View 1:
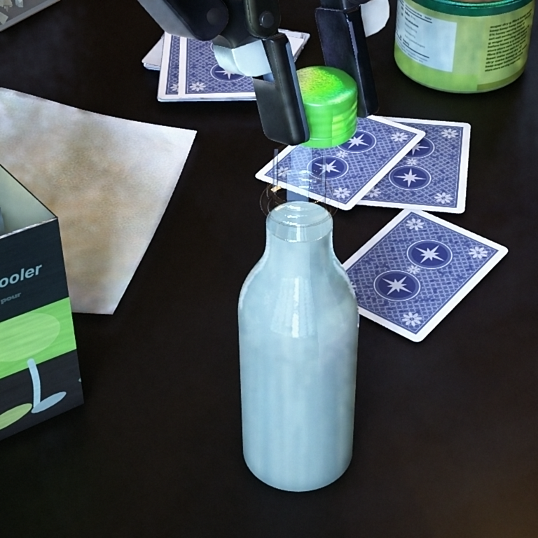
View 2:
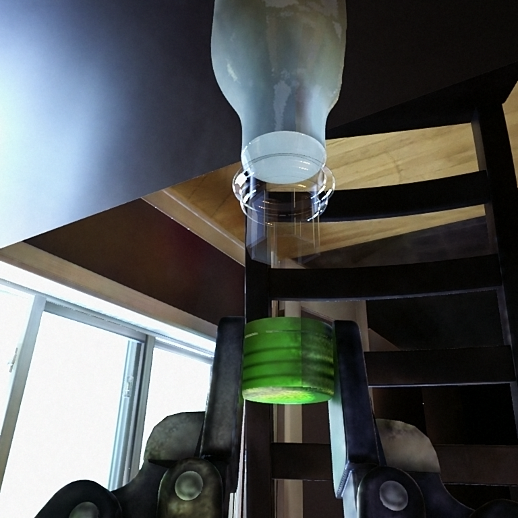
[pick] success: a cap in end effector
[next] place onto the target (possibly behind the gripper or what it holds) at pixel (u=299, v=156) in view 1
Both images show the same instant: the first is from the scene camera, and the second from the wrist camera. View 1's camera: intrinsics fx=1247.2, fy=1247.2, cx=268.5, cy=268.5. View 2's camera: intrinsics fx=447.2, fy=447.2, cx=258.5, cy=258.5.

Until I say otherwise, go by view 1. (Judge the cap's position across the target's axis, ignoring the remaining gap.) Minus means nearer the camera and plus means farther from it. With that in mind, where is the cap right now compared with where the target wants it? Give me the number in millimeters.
-8.8 mm
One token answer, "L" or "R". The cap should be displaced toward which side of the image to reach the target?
L
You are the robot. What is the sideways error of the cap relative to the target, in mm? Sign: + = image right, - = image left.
+6.9 mm
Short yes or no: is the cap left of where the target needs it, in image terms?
No
